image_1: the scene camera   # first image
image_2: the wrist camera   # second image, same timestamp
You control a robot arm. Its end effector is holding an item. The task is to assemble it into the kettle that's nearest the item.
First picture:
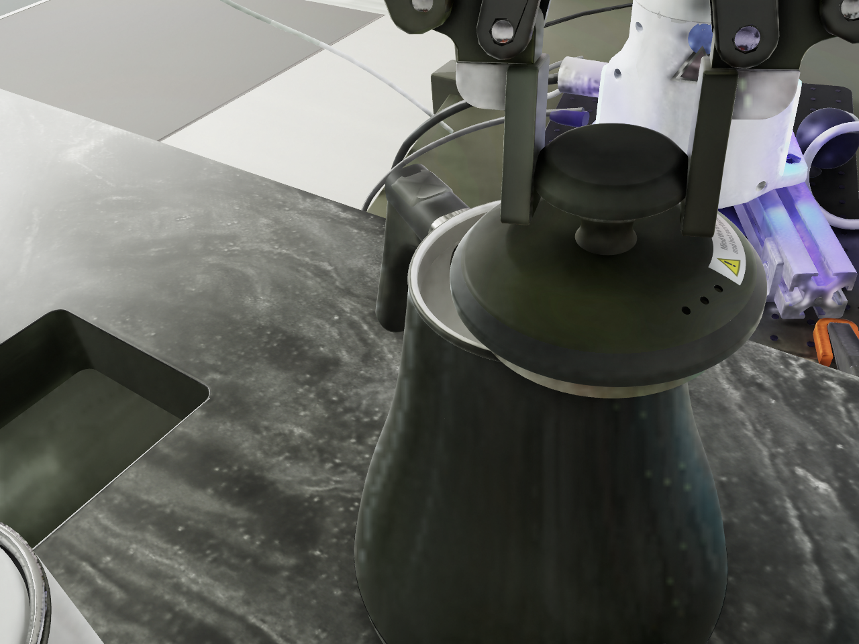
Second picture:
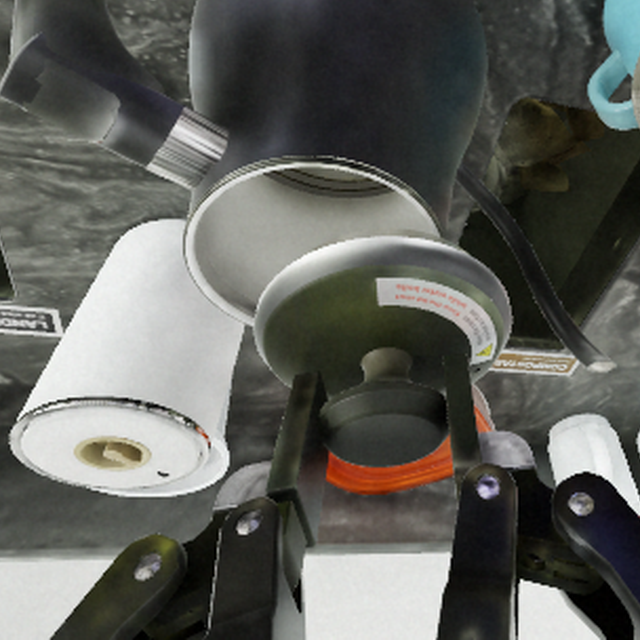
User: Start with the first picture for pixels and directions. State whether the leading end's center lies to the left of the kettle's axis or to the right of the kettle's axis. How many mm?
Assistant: 16.9 mm right
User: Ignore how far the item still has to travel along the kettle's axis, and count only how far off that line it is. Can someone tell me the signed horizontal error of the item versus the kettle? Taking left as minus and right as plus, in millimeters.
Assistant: +16.9 mm
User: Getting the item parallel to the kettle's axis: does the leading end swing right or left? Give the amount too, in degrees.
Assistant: 0°
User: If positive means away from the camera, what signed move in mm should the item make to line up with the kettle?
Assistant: +20.9 mm
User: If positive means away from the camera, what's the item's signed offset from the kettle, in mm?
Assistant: -20.9 mm
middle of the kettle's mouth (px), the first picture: (542, 267)
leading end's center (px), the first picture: (599, 307)
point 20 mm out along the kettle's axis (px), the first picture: (543, 210)
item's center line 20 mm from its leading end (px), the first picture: (604, 248)
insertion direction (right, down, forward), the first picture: [0.07, 0.75, 0.65]
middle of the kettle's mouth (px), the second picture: (319, 263)
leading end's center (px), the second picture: (387, 301)
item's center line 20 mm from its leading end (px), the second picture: (386, 352)
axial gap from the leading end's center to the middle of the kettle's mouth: 2.8 mm
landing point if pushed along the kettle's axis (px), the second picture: (387, 295)
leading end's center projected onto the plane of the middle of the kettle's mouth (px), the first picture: (599, 315)
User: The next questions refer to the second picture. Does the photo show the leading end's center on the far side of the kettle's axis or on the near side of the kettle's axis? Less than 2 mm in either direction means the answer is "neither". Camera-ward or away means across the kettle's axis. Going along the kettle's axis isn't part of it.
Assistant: far side
